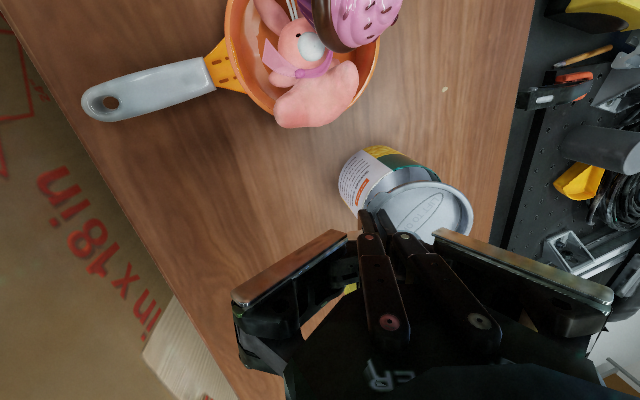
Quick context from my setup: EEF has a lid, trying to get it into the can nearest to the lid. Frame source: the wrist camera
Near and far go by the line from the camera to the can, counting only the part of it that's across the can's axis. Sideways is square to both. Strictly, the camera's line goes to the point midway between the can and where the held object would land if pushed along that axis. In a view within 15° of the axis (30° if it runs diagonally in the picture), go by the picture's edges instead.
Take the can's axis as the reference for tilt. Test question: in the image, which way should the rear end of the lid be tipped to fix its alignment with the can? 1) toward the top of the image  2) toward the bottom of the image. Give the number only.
1
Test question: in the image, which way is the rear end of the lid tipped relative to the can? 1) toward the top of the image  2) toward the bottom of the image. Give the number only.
2
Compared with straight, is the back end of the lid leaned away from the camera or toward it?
Toward the camera
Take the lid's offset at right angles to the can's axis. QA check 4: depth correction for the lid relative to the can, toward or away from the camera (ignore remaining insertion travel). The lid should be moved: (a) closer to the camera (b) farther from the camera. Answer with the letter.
a
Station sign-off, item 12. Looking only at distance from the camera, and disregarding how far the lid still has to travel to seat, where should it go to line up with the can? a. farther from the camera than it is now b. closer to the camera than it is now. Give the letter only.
b
